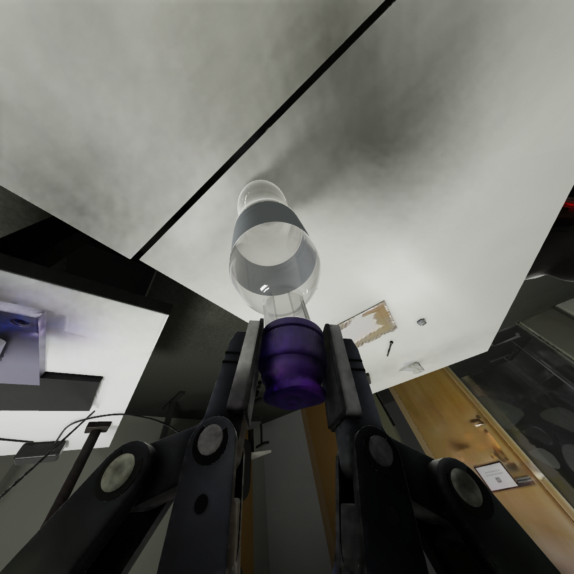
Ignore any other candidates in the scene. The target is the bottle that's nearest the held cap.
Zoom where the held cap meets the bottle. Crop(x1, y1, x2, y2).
crop(220, 260, 380, 420)
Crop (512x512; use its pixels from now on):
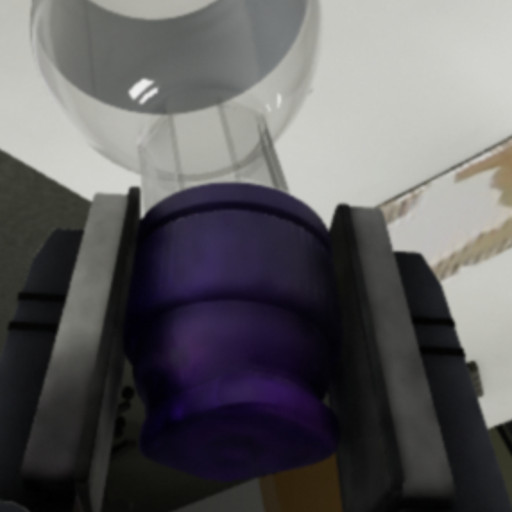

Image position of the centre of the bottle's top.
[223, 227]

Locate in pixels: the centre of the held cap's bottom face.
[232, 249]

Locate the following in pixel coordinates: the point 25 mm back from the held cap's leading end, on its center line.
[231, 417]

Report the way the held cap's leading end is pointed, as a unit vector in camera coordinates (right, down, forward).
[0.03, -0.61, 0.80]

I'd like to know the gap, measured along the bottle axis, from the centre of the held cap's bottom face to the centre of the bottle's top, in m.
0.0067 m

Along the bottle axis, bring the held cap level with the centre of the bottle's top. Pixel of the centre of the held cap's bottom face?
[224, 214]

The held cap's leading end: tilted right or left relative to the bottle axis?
Right

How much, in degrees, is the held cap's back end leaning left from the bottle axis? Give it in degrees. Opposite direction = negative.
11

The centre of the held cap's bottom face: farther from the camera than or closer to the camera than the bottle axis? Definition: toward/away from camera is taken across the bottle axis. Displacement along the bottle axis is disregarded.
Closer

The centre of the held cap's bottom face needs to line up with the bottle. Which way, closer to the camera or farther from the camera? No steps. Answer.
Farther

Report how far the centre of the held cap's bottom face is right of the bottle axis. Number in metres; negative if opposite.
0.0005

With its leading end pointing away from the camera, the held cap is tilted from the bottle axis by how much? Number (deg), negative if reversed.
6

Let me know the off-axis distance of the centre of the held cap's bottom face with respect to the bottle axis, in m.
0.0036 m
